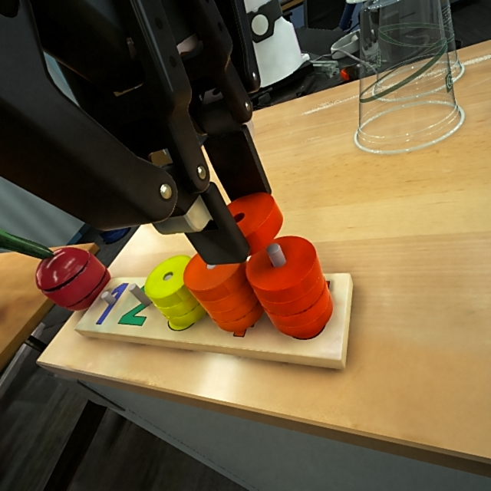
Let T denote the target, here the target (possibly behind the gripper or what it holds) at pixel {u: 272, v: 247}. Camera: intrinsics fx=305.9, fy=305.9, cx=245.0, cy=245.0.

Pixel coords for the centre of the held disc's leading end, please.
(248, 232)
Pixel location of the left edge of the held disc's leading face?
(215, 252)
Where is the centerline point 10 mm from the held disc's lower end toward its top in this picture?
(238, 217)
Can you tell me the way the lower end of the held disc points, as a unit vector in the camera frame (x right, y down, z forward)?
[0.48, 0.70, 0.53]
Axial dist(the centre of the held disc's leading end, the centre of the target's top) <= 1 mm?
no
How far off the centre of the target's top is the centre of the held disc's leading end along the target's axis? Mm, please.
9.2 mm
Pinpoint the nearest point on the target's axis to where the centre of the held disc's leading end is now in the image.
(266, 233)
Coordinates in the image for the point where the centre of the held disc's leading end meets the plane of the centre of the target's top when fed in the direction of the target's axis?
(255, 246)
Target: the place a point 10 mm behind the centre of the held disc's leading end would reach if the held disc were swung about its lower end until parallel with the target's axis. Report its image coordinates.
(240, 217)
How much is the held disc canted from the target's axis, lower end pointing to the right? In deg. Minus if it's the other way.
5.7
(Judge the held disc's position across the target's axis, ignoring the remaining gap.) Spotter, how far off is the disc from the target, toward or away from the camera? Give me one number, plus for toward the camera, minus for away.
-6.9 mm
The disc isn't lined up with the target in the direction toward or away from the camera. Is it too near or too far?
Too far
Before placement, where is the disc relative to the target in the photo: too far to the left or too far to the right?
It's too far to the left.
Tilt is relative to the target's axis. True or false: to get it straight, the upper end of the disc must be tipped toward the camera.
True
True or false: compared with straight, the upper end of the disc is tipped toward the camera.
False
